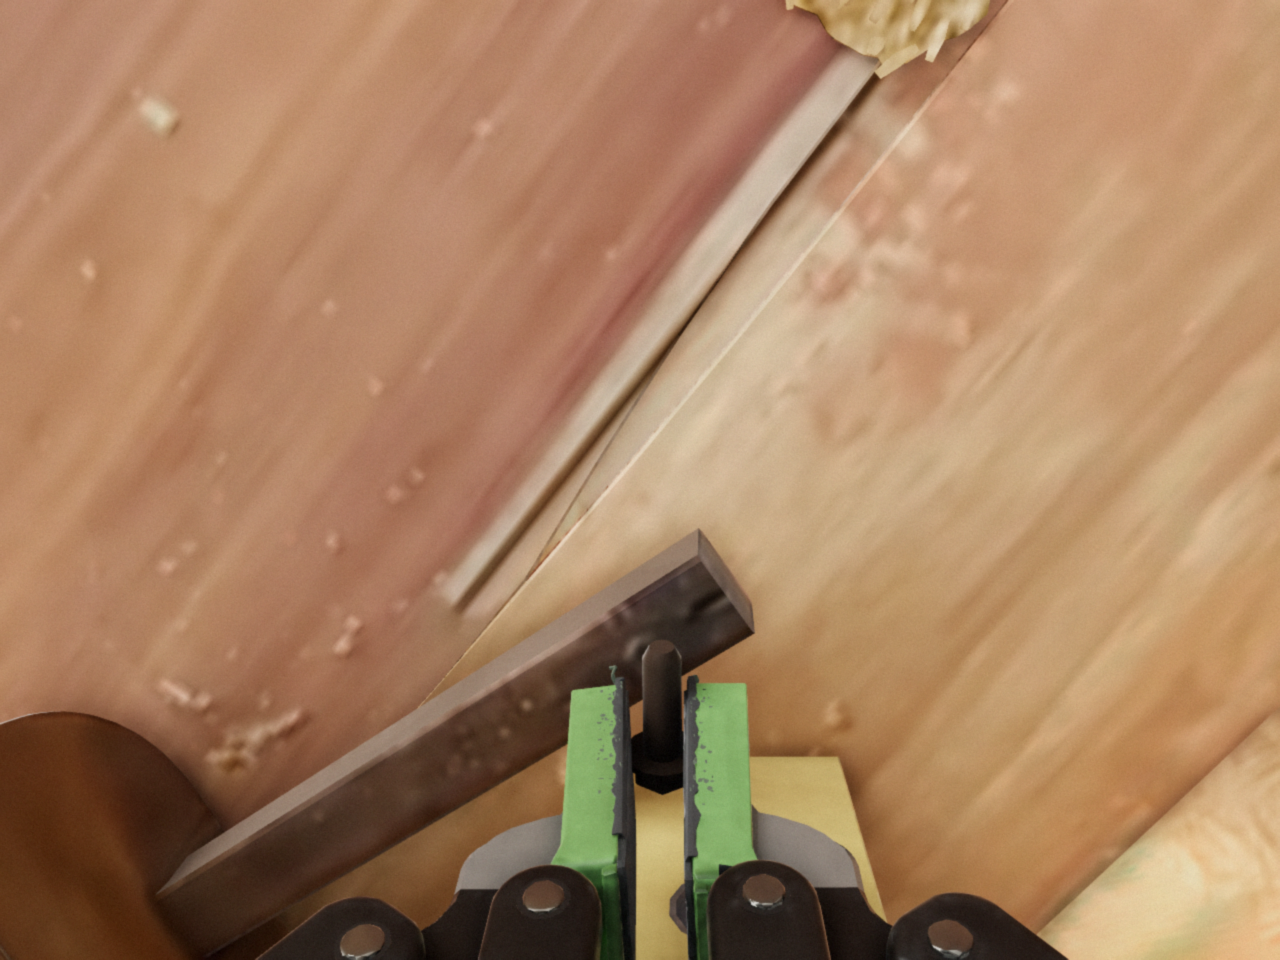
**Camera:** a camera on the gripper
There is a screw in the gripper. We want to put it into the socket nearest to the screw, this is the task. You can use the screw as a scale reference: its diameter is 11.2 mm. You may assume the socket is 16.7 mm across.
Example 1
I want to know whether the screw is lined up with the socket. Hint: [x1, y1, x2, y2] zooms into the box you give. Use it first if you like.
[450, 370, 1040, 960]
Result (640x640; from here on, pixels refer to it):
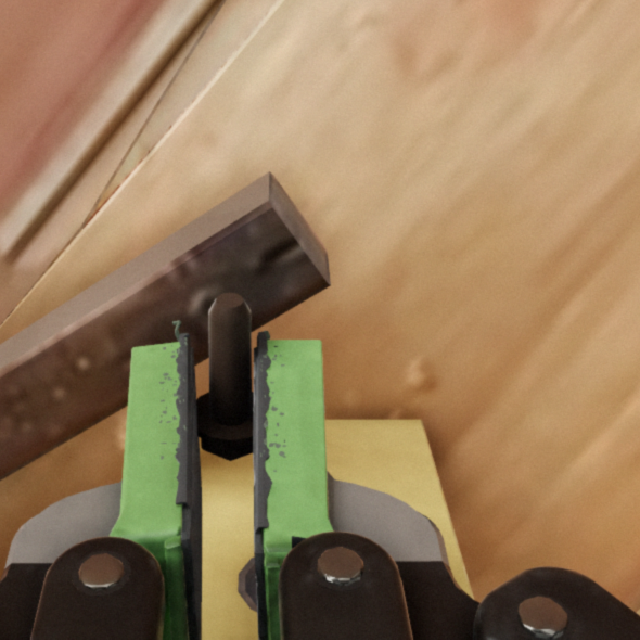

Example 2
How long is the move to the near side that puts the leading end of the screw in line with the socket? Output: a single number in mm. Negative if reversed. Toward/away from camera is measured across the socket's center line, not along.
-2.3

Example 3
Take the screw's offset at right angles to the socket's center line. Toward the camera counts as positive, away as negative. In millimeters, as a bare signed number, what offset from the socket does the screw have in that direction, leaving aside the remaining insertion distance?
2.3

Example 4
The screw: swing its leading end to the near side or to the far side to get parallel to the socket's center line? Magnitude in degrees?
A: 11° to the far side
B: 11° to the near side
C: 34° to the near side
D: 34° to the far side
B

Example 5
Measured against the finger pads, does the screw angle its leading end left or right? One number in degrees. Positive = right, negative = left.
-1

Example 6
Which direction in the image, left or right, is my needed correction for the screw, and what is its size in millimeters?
Right, 9.7 mm

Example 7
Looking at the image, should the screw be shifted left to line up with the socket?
No

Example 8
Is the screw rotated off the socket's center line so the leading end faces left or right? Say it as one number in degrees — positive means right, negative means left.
-1
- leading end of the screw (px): (231, 440)
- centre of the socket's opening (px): (302, 583)
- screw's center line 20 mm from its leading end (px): (229, 316)
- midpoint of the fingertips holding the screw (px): (230, 400)
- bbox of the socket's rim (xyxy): [245, 548, 361, 621]
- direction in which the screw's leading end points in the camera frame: [0.02, 0.91, 0.40]

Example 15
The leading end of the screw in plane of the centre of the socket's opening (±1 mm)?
no
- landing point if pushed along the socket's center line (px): (234, 592)
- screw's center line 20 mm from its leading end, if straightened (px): (228, 302)
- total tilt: 11°
